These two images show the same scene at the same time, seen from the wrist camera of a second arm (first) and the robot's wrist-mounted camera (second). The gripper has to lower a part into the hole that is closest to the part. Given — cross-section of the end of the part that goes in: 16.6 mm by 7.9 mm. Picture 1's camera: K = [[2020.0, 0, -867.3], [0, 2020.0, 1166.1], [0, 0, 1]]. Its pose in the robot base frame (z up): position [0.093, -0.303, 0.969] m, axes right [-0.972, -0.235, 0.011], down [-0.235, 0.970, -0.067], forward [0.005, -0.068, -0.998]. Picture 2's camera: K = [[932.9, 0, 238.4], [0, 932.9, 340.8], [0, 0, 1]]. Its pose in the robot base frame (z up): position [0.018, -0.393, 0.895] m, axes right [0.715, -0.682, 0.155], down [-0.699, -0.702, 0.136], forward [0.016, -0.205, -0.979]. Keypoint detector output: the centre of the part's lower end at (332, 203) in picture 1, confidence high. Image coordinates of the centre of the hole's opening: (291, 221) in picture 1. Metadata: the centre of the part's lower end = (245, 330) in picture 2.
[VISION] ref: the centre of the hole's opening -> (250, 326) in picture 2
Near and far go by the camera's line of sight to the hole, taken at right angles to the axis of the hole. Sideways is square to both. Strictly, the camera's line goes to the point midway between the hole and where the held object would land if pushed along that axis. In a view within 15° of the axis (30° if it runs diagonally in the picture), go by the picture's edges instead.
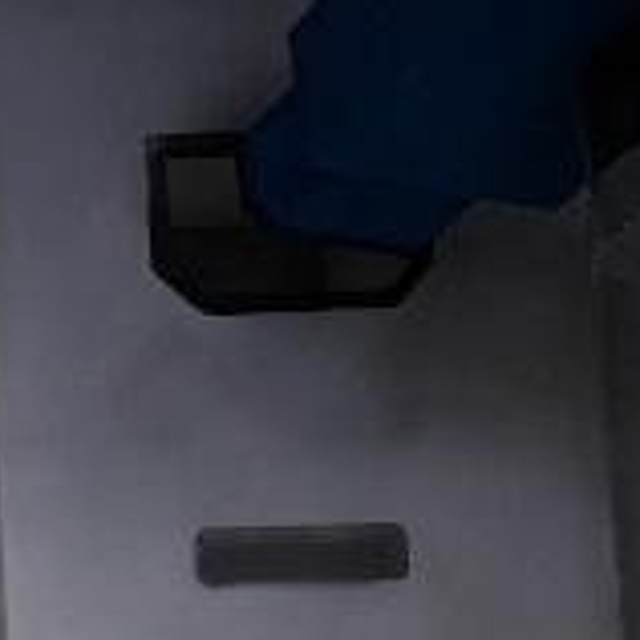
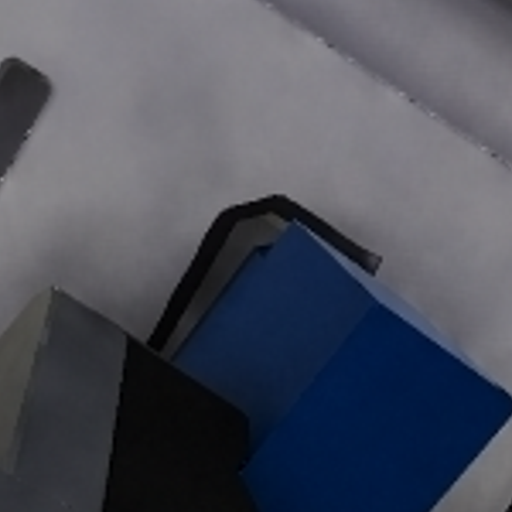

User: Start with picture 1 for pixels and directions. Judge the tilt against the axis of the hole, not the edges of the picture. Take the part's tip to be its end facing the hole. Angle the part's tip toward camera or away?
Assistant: away
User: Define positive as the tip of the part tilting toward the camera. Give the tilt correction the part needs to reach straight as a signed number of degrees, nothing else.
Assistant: -14
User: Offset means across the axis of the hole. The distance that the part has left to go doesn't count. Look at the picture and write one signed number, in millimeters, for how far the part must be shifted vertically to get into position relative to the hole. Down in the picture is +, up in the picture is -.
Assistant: -1 mm
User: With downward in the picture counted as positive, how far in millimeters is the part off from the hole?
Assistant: +1 mm
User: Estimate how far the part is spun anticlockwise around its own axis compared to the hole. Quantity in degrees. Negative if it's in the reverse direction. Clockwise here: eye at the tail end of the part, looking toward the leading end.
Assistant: -4
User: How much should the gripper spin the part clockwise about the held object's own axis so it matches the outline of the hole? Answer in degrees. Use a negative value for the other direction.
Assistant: -4
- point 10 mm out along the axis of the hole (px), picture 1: (368, 150)
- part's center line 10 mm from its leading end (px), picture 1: (434, 109)
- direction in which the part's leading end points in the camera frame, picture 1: [-0.19, 0.24, 0.95]
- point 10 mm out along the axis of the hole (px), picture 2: (271, 341)
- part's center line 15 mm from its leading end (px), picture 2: (289, 407)
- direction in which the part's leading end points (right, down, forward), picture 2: [-0.20, -0.37, 0.91]
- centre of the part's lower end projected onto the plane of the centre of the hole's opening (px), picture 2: (237, 324)
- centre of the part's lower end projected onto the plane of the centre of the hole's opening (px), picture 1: (297, 235)
